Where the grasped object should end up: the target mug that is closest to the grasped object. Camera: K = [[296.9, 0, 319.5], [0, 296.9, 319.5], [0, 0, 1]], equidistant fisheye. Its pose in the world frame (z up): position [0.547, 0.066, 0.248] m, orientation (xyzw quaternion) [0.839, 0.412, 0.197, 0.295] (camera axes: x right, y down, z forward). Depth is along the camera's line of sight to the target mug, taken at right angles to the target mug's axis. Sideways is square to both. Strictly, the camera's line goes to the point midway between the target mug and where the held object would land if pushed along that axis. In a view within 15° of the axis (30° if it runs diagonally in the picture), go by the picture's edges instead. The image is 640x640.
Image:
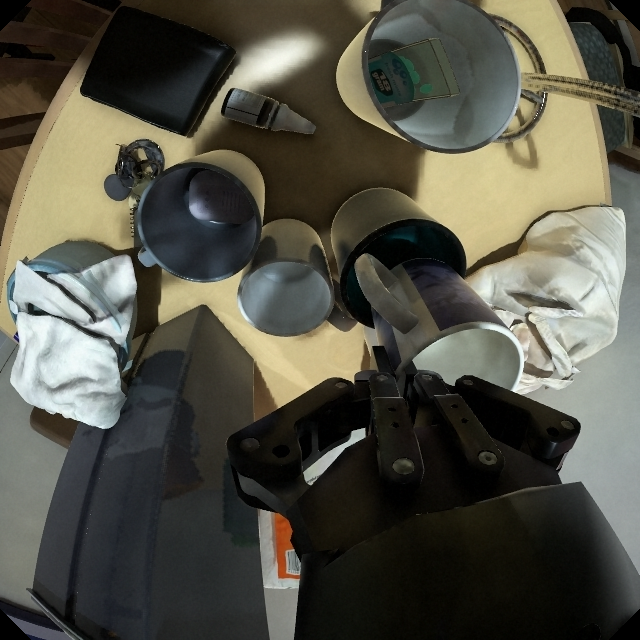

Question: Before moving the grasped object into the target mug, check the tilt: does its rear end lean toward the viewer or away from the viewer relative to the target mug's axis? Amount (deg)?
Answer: 13 degrees toward
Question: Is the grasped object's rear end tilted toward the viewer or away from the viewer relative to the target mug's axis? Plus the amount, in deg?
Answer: 13 degrees toward
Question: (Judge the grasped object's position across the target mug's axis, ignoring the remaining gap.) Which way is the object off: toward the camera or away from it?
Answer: Away from the camera, 15 mm.
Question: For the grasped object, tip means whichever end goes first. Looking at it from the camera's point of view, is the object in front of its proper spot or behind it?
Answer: behind
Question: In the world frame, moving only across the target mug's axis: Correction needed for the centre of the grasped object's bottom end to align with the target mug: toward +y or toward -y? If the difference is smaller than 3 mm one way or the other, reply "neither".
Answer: neither
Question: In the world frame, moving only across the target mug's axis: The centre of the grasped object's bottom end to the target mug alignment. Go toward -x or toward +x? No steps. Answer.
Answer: -x
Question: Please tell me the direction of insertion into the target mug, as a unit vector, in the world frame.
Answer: [0.00, 0.00, -1.00]
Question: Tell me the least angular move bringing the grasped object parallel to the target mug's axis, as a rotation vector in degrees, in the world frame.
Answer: [1, 13, 0]
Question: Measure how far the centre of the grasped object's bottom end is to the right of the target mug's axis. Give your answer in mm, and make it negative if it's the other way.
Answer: 0
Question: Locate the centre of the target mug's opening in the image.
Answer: [407, 283]
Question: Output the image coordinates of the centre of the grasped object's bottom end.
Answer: [419, 304]
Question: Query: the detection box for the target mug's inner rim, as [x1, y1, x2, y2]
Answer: [346, 226, 461, 328]
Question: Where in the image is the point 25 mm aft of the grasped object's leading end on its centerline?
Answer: [427, 320]
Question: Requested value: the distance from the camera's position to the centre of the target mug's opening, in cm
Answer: 22.9 cm
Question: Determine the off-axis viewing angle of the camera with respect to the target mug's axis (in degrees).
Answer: 40
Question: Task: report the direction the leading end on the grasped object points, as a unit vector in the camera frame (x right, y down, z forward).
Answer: [0.03, -0.51, 0.86]
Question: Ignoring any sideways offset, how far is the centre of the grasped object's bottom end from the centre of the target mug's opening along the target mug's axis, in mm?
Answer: 10 mm
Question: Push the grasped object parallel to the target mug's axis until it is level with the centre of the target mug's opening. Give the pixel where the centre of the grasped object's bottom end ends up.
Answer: [414, 296]
